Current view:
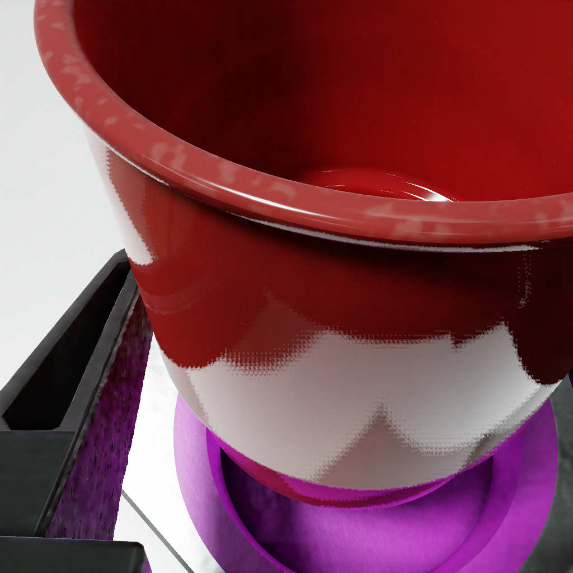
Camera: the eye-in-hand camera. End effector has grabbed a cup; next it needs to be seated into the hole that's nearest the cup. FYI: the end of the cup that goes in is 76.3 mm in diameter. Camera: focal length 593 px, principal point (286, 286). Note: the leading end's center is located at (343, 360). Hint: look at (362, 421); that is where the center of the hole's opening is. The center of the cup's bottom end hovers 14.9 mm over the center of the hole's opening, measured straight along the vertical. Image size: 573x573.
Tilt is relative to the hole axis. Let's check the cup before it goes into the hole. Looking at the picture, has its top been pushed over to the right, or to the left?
Right
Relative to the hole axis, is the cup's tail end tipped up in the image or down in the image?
up
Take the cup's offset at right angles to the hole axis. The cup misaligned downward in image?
No
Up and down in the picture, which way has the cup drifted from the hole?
Up
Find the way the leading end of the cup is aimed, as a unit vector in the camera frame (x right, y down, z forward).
[0.00, 0.60, 0.80]
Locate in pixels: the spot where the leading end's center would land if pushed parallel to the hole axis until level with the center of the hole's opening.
(340, 376)
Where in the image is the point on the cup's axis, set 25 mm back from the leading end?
(353, 295)
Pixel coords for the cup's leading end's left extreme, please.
(195, 358)
